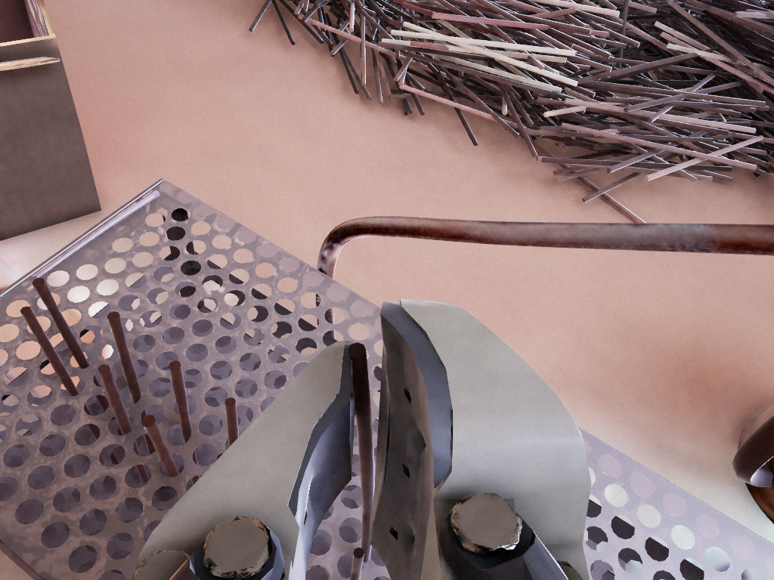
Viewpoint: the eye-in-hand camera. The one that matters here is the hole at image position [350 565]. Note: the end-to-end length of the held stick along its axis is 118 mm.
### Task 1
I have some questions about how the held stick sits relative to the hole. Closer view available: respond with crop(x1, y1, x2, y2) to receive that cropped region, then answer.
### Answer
crop(300, 480, 400, 580)
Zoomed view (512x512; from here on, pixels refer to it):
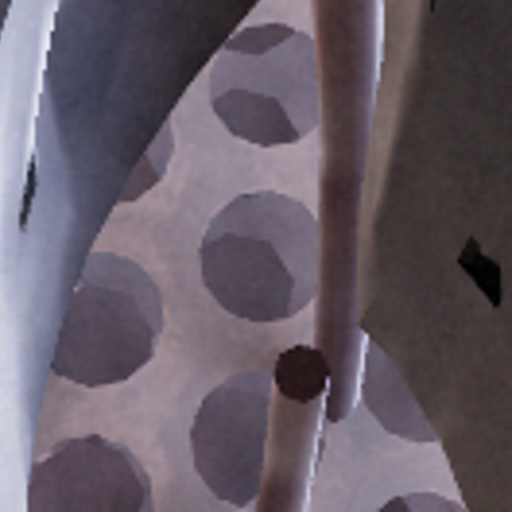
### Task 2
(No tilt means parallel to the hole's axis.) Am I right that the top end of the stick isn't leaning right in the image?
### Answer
Yes
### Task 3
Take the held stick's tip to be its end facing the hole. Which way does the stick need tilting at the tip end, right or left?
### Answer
Left
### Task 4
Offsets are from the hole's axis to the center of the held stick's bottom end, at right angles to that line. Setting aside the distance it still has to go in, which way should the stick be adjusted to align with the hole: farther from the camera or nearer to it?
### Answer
Nearer
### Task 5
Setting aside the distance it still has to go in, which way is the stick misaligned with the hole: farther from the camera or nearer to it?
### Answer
Farther
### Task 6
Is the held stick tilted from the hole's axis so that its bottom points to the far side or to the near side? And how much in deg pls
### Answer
1° to the far side
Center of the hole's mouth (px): (257, 439)
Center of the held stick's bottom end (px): (335, 397)
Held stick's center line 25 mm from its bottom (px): (329, 260)
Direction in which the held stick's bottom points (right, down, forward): [-0.01, 0.61, 0.79]
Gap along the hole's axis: 1.1 mm
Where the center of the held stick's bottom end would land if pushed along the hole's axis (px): (333, 403)
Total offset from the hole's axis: 5.0 mm
